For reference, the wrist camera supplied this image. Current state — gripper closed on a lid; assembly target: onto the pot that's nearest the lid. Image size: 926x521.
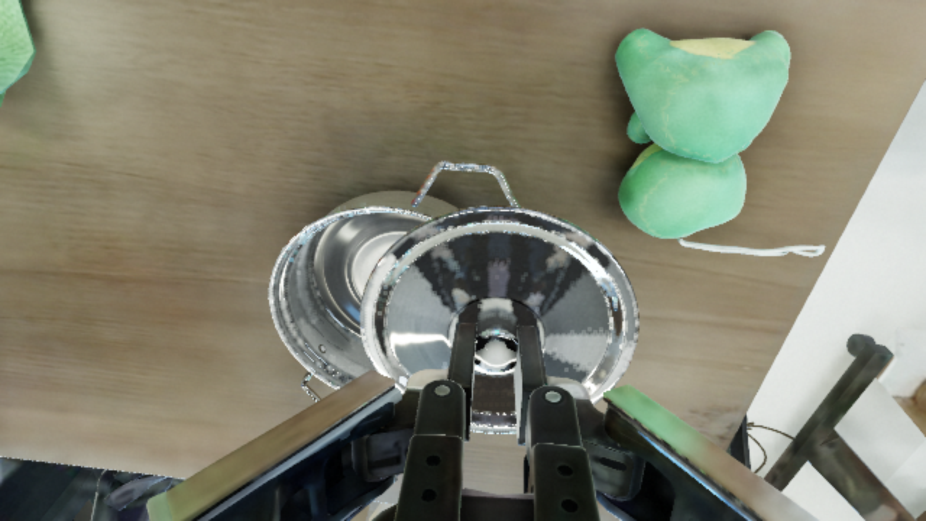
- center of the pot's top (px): (393, 320)
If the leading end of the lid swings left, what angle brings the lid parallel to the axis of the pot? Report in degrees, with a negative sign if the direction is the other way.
0
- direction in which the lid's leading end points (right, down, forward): [0.07, -0.48, 0.87]
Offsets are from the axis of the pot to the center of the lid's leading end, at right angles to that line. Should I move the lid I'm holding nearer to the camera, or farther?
I should move it farther.
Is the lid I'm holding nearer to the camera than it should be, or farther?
It's nearer than it should be.
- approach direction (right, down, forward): [0.08, -0.53, 0.85]
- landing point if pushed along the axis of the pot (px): (497, 310)
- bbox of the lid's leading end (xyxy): [361, 204, 638, 429]
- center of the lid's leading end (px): (496, 331)
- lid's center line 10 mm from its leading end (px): (496, 349)
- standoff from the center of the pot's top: 12.3 mm
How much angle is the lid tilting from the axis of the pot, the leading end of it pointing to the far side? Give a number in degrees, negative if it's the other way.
3
